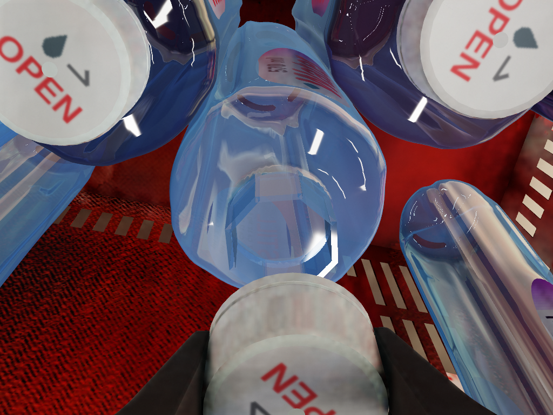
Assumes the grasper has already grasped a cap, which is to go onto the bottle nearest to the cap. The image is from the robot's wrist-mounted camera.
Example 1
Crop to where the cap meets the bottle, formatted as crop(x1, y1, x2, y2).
crop(110, 75, 450, 415)
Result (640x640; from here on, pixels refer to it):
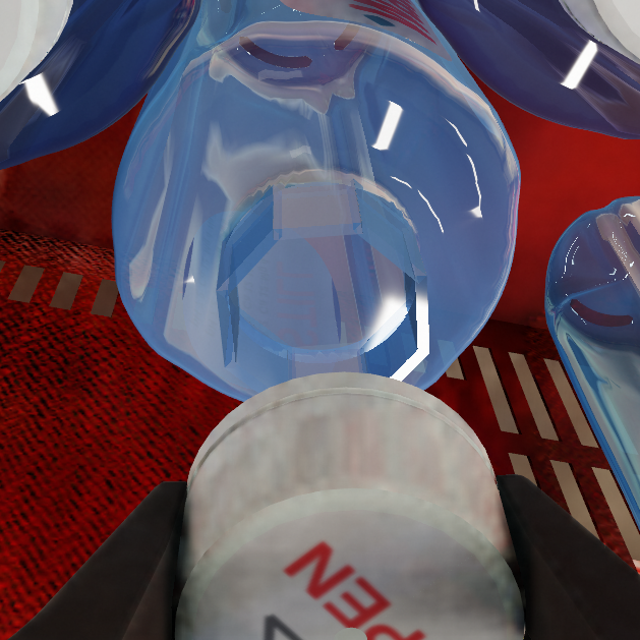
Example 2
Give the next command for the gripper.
Move the cap 9.6 mm toward the camera. Then slide it straight on.
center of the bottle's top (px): (324, 322)
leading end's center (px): (340, 507)
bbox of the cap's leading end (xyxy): [185, 369, 496, 630]
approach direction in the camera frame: [-0.03, -0.38, 0.92]
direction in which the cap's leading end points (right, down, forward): [-0.02, -0.38, 0.92]
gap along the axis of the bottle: 23.7 mm
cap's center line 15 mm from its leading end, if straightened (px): (349, 605)
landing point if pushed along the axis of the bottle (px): (330, 392)
